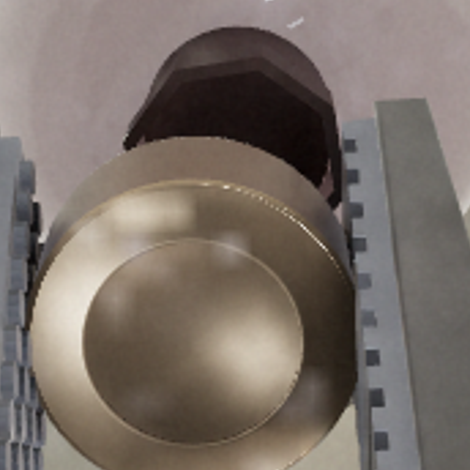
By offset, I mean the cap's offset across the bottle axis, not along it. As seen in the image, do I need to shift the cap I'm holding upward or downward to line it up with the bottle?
upward
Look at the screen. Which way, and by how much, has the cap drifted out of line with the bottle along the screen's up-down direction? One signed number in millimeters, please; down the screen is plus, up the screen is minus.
+6.3 mm
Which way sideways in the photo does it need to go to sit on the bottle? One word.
right
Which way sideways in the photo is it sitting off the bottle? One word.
left
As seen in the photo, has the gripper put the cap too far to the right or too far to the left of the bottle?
It has put it too far to the left.
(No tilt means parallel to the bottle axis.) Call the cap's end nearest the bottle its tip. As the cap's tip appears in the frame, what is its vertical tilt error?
Tip tilted up
